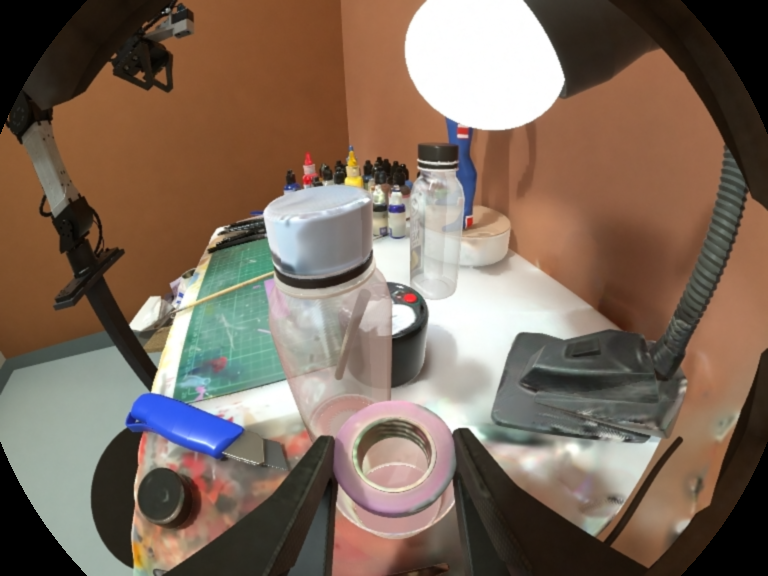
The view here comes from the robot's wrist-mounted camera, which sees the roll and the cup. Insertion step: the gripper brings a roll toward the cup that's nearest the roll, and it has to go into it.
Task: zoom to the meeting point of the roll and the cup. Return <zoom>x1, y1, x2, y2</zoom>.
<zoom>240, 310, 500, 570</zoom>
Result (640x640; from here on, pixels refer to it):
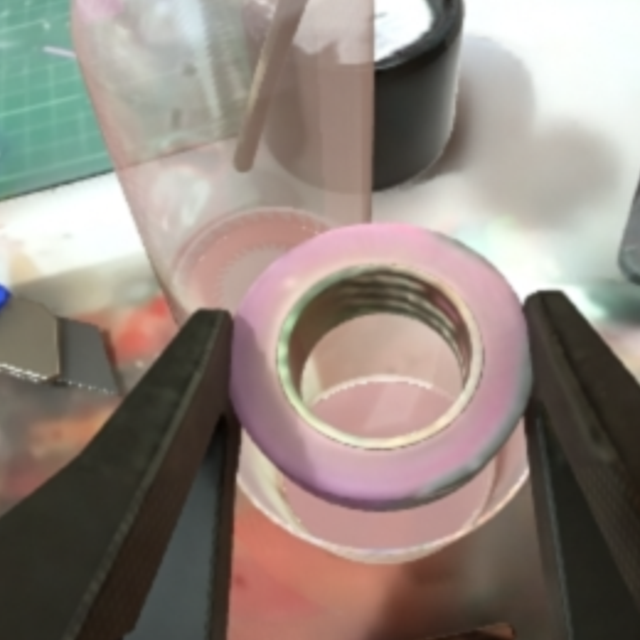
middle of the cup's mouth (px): [381, 397]
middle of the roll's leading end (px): [381, 384]
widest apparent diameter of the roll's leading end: 270 px
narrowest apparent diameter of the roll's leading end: 242 px
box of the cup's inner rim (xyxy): [220, 263, 542, 547]
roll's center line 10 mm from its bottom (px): [380, 366]
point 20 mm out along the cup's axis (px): [379, 352]
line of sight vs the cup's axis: 19 deg
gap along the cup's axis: 0.0056 m
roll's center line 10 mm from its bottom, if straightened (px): [380, 361]
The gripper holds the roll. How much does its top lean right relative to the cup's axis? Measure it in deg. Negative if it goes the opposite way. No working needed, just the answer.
0
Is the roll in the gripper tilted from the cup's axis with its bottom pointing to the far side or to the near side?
far side
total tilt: 5 deg
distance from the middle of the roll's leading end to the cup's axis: 0.0004 m
